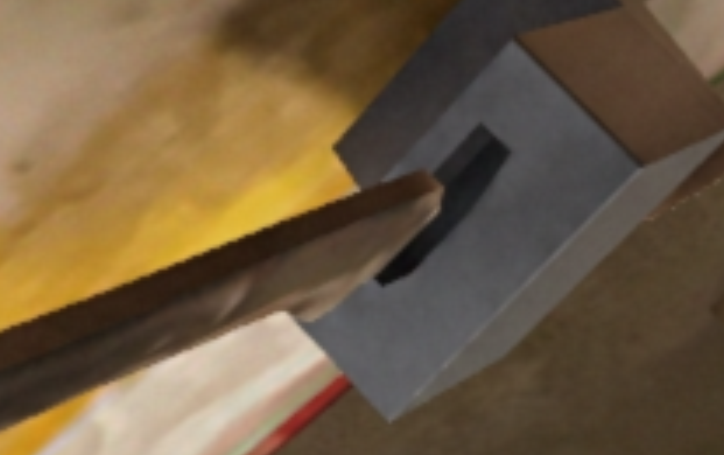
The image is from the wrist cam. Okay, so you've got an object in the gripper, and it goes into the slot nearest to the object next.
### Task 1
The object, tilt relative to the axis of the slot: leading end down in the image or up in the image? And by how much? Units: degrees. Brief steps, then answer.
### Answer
Leading end at [405, 228]
50 mm back along its center line: [148, 340]
If it were straight, that would be at [149, 334]
The difference has a component of 4.5 px down in the image
At about 13.37 px/mm, that's 4.5 / 13.37 = 0.3 mm
Its back end leans asin(0.3 / 50) = 0° that way
So: 0°

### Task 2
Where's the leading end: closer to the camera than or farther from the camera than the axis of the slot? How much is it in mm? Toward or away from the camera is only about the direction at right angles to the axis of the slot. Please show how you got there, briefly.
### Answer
Leading end at [405, 228], slot at [434, 210]
Gap along the axis ≈ 14.2 mm
Pushed straight in, it lands at [462, 205]
Its miss has a component of 27.4 px closer to the camera
Scale that way ≈ 9.68 px/mm
Offset = 27.4 / 9.68 = 2.8 mm
So: 2.8 mm closer

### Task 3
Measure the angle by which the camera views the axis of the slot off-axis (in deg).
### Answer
23

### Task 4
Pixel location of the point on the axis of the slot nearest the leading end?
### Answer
[377, 233]
